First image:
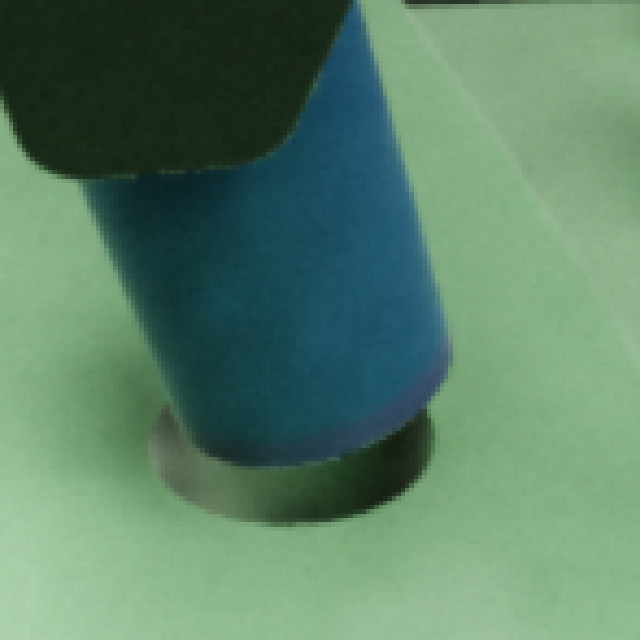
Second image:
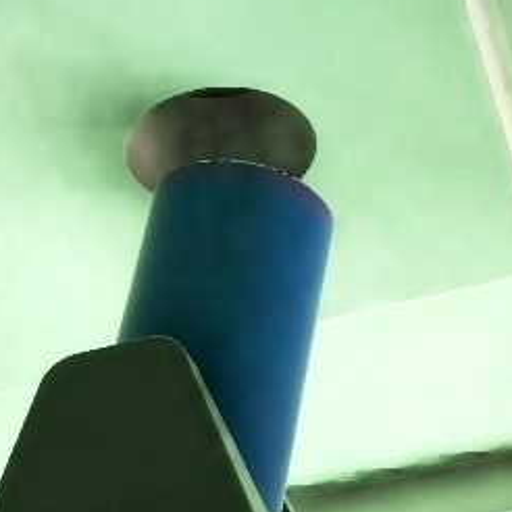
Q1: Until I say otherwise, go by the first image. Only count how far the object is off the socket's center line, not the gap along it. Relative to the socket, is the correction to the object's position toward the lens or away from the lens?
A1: Away from the lens

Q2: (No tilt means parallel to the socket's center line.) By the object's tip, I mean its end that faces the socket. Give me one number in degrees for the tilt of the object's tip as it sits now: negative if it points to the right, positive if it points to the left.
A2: -14°

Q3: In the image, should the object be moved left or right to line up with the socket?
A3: Left

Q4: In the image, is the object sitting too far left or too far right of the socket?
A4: Right

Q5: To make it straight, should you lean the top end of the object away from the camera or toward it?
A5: away

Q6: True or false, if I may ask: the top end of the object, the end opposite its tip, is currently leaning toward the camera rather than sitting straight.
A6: True

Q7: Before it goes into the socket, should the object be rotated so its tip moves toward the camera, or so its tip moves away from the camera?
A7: It should be rotated so its tip moves toward the camera.
